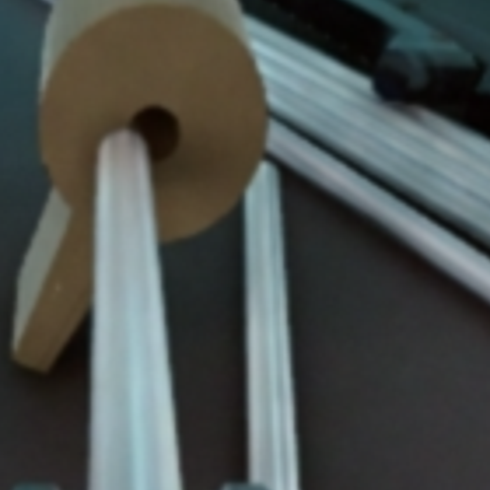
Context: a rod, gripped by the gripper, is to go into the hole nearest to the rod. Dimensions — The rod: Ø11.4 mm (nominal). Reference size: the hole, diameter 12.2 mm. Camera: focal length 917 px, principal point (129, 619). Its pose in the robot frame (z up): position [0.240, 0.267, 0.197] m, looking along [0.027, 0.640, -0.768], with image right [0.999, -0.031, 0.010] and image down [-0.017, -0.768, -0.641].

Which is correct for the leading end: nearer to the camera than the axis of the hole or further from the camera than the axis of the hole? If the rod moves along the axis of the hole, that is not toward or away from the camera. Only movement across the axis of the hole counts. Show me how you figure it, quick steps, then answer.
Leading end at (123, 156), hole at (153, 134)
Gap along the axis ≈ 3.4 mm
Pushed straight in, it lands at (122, 149)
Its miss has a component of 11.3 px further from the camera
Scale that way ≈ 4.56 px/mm
Offset = 11.3 / 4.56 = 2.5 mm
So: Further
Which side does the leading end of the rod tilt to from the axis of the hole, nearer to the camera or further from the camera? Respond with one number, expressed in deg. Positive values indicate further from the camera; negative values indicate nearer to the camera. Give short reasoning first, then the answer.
If it were straight, the rod would be seen about 23° from end-on
It's seen about 17° from end-on
Its back end leans 23 - 17 = 6° nearer to the camera, so its leading end points further from the camera
So: +6
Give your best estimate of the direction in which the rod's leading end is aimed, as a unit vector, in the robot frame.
[0.02, 0.99, -0.11]
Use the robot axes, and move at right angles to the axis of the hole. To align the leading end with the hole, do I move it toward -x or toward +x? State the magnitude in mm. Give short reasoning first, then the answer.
Move to the right ≈ 7.3 mm, along [0.99, 0.00, 0.10]
Move further from the camera ≈ -2.5 mm, along [0.10, 0.00, -0.99]
x: 7.3 × 0.99 + -2.5 × 0.1 = 7.0 mm
So: +x, 7.0 mm
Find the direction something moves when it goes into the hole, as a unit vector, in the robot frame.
[0.00, 1.00, 0.00]
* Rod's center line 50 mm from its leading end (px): (126, 242)
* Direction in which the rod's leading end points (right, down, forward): [-0.02, -0.69, 0.72]
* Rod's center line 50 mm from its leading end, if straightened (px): (130, 272)
